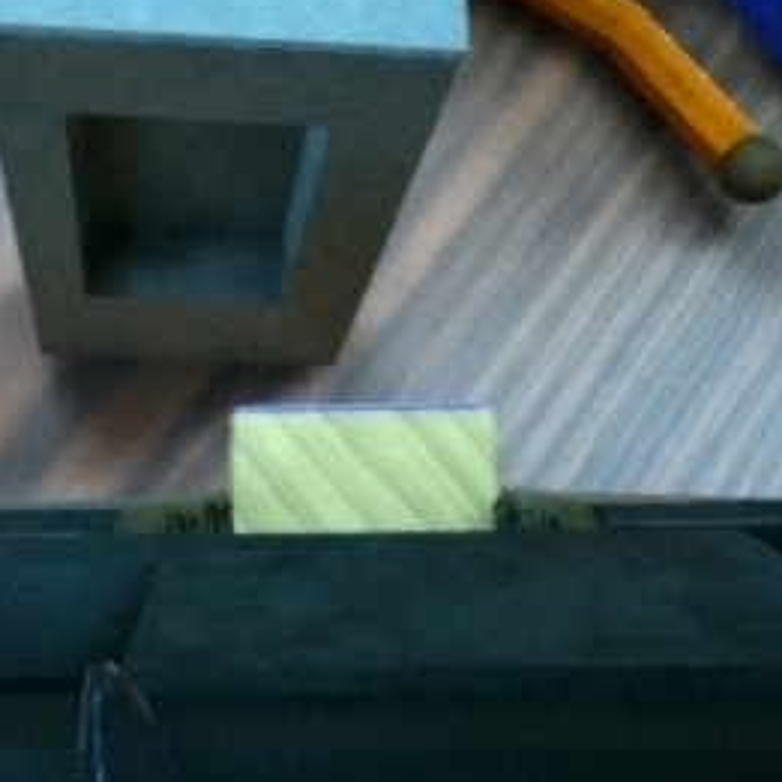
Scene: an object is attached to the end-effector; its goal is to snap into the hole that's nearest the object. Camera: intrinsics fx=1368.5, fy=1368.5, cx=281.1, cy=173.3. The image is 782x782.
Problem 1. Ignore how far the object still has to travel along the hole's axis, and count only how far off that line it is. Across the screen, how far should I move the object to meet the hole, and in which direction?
25.6 mm to the left
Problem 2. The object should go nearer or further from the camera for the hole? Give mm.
Nearer, 7.9 mm.
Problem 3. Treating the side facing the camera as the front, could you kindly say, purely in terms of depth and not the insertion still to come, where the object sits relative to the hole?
Behind it
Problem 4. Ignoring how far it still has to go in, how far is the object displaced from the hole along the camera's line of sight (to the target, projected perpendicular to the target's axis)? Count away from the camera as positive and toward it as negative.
+7.9 mm
